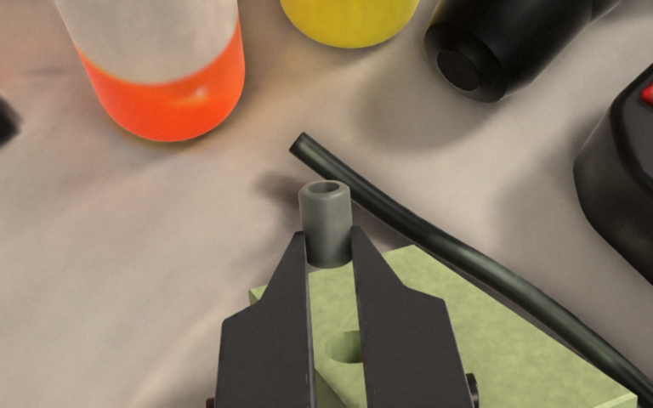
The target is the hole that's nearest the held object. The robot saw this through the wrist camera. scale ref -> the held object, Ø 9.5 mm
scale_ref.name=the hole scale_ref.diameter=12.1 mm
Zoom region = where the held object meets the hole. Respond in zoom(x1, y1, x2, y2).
zoom(200, 130, 460, 390)
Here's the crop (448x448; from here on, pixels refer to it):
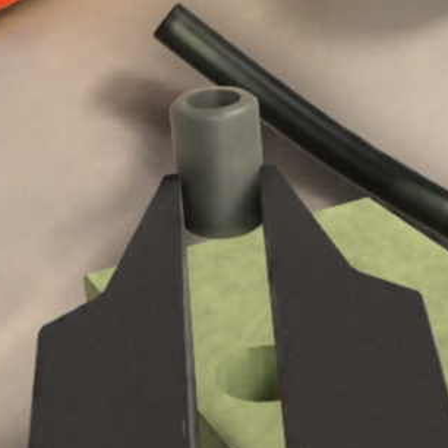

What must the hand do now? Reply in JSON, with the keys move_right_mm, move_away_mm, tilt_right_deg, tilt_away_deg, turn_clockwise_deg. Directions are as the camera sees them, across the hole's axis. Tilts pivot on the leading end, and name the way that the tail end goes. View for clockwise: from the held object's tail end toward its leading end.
{"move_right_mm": 3.4, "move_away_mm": -1.7, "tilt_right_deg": 0, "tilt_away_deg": -1, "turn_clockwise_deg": 0}
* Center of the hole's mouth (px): (266, 372)
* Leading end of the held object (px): (224, 222)
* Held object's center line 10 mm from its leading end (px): (216, 139)
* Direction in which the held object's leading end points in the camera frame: [0.08, 0.93, 0.35]
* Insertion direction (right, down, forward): [0.08, 0.93, 0.36]
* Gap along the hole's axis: 18.7 mm
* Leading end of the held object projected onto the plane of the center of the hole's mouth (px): (236, 367)
